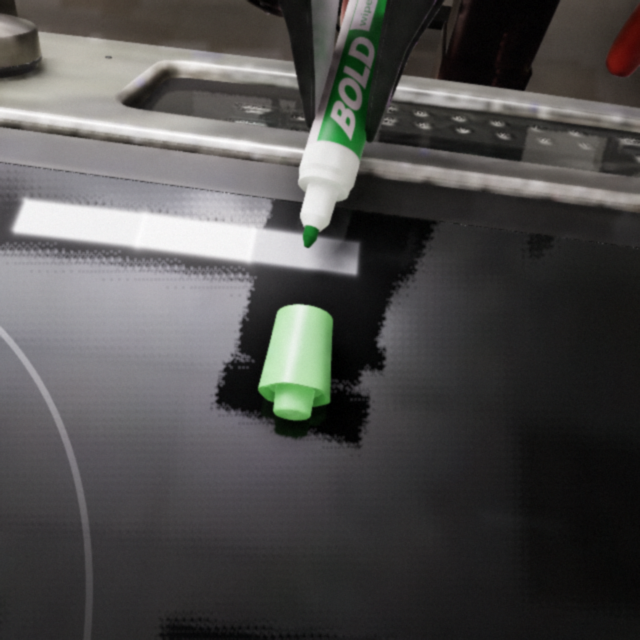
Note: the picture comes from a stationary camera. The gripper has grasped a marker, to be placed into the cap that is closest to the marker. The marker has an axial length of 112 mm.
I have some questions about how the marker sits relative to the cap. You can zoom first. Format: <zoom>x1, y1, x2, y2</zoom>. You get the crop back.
<zoom>200, 110, 450, 360</zoom>
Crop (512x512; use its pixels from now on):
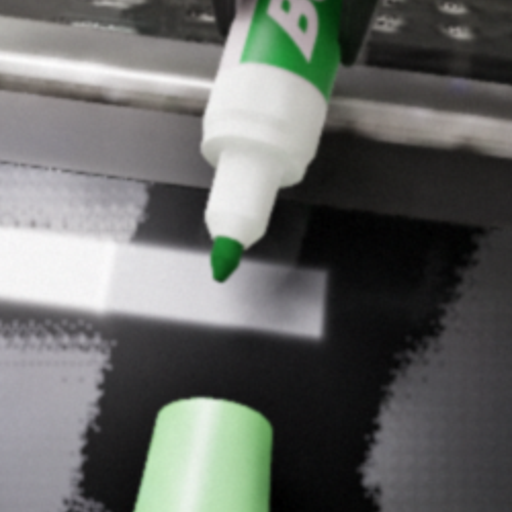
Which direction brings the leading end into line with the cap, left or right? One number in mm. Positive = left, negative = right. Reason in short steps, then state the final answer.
Leading end at (218, 281), cap at (214, 425)
Gap along the axis ≈ 23.8 mm
Pushed straight in, it lands at (198, 427)
Its miss has a component of 15.9 px left
Scale that way ≈ 7.37 px/mm
Offset = 15.9 / 7.37 = 2.2 mm
So: -2.2
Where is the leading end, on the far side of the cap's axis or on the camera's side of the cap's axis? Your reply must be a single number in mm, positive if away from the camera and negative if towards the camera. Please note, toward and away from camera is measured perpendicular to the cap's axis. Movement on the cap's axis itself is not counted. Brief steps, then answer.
Leading end at (218, 281), cap at (214, 425)
Gap along the axis ≈ 23.8 mm
Pushed straight in, it lands at (198, 427)
Its miss has a component of 3.9 px away from the camera
Scale that way ≈ 3.24 px/mm
Offset = 3.9 / 3.24 = 1.2 mm
So: 1.2
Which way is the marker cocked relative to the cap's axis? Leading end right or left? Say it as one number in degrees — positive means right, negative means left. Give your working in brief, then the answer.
Leading end at (218, 281)
30 mm back along its center line: (270, 97)
If it were straight, that would be at (241, 120)
The difference has a component of 25.6 px right
At about 6.52 px/mm, that's 25.6 / 6.52 = 3.9 mm
Its tail end leans asin(3.9 / 30) = 7° that way, so its leading end points left
So: -7
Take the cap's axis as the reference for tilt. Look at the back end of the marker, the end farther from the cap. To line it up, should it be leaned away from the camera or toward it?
Away
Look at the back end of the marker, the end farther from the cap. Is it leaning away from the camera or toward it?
Toward it
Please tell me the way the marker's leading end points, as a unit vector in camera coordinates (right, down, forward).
[-0.25, 0.95, -0.20]
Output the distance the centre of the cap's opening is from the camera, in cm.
15.9 cm
